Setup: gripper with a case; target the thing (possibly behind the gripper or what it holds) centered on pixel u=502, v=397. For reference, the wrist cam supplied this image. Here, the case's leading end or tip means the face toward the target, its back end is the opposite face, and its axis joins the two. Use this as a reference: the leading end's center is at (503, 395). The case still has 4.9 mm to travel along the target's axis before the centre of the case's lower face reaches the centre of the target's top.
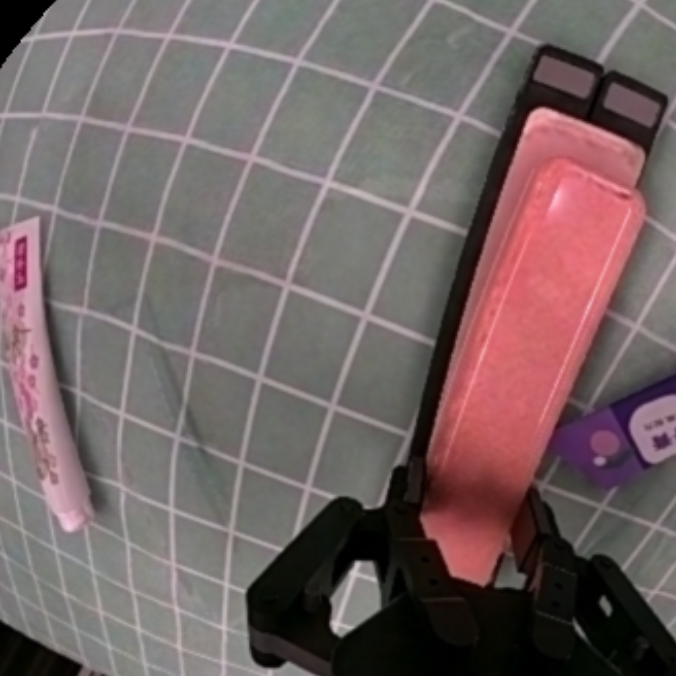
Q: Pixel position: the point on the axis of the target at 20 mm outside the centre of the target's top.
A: (507, 416)
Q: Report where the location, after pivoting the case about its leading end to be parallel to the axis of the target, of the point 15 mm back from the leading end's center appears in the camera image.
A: (507, 409)
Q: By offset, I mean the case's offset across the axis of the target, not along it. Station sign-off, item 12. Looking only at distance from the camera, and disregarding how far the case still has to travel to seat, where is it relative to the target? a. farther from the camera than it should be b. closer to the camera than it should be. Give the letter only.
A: b
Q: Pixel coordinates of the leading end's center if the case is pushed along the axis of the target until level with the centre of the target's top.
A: (501, 391)
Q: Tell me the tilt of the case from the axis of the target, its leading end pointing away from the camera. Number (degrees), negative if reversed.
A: 2
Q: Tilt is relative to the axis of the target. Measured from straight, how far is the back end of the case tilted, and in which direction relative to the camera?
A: 2°, toward the camera
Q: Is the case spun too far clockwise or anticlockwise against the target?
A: clockwise
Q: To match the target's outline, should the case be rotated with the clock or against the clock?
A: against
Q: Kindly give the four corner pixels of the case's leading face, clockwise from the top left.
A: (540, 151), (643, 199), (480, 579), (396, 561)
